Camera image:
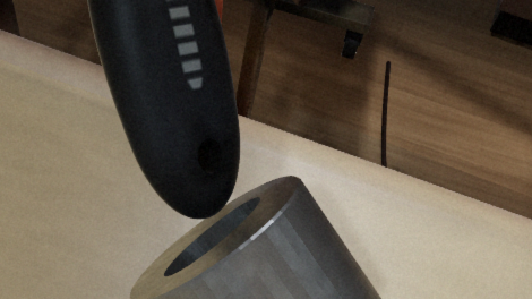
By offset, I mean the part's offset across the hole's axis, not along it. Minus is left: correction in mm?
-1.4 mm

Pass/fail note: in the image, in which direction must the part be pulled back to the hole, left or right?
Left

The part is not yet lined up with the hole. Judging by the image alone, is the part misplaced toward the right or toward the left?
Toward the right

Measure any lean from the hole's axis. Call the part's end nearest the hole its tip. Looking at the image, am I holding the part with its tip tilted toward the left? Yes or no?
Yes

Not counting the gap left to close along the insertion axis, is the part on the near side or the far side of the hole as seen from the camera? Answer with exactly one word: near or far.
far

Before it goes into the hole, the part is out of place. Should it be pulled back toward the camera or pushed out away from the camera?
Pulled back
